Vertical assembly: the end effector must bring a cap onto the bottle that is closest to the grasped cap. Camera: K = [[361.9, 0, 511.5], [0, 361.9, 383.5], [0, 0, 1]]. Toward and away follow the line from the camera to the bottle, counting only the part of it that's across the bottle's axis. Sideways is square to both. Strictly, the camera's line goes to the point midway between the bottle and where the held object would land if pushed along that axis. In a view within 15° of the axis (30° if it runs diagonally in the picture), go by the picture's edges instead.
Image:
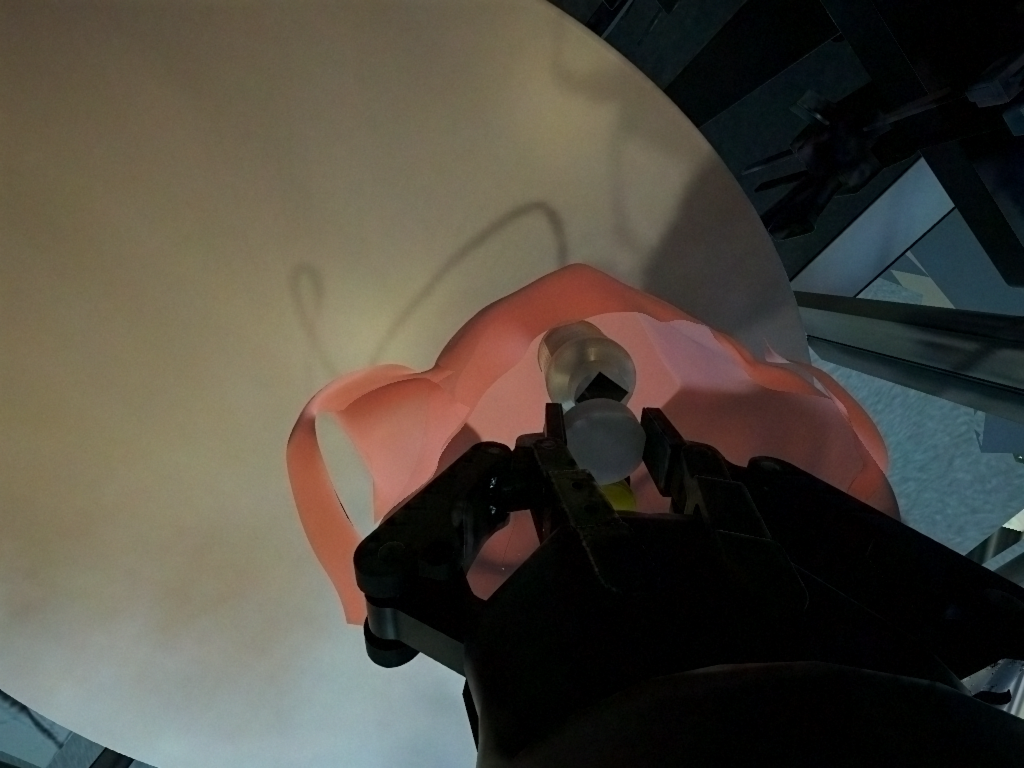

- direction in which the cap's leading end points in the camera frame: [0.00, -0.43, 0.90]
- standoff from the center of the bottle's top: 34.4 mm
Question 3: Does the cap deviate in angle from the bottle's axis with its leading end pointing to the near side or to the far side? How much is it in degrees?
4 degrees to the near side
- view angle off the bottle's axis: 27 degrees
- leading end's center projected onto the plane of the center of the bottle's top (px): (581, 406)
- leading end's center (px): (596, 435)
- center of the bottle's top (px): (602, 396)
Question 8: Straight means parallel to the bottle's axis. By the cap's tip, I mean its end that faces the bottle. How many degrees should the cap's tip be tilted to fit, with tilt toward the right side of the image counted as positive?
-4°
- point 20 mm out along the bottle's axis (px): (612, 411)
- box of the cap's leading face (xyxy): [555, 398, 638, 468]
